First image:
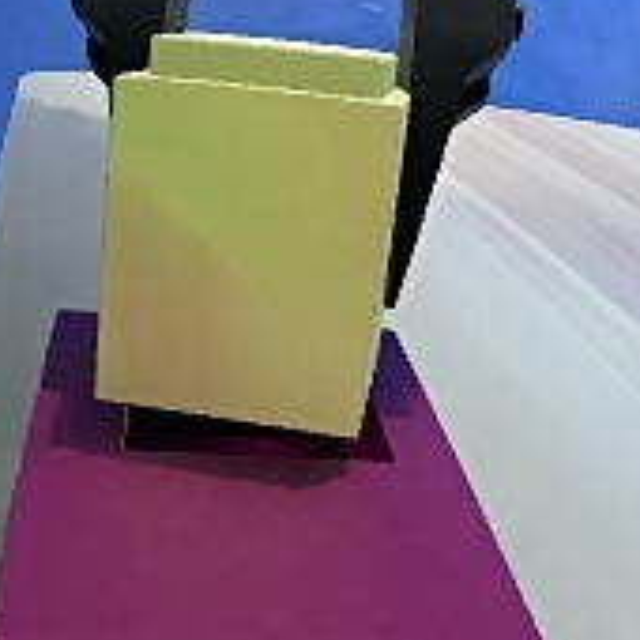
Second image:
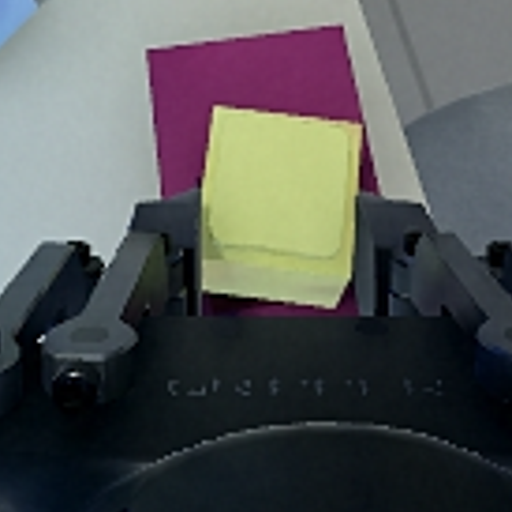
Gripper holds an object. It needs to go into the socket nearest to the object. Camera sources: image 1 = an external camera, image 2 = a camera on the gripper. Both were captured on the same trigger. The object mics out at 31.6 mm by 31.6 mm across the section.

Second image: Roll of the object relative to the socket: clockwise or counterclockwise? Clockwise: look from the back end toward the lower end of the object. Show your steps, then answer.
Across its lower end, its midline runs from (208, 221) to (340, 238)
Matched to the socket, that would run from (208, 239) to (339, 221)
So it's rolled about 15° clockwise
So: Clockwise
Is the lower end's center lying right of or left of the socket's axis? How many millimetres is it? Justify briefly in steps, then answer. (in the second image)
Lower end at (274, 230), socket at (270, 234)
Gap along the axis ≈ 2.8 mm
Pushed straight in, it lands at (273, 233)
Its miss has a component of 2.9 px right
Scale that way ≈ 4.17 px/mm
Offset = 2.9 / 4.17 = 0.7 mm
So: Right, 0.7 mm
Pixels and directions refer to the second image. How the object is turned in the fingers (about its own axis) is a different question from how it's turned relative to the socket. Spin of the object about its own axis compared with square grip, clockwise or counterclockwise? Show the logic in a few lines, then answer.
Across its lower end, its midline runs from (208, 221) to (340, 238)
Square in the fingers, that would run from (207, 230) to (340, 230)
So it's rolled about 7° clockwise
So: Clockwise
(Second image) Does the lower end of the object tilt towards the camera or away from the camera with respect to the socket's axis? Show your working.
If it were straight, the object would be seen about 17° from end-on
It's seen about 13° from end-on
Its back end leans 17 - 13 = 4° towards the camera, so its lower end points away from the camera
So: Away
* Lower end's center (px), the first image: (247, 376)
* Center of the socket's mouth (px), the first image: (251, 395)
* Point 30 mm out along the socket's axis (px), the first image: (275, 173)
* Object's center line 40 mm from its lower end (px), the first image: (280, 67)
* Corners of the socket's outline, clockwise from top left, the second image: (195, 178), (325, 160), (351, 294), (211, 314)
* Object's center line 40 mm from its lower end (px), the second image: (280, 186)
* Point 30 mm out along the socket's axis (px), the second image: (273, 191)
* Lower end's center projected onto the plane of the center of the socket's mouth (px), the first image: (245, 395)
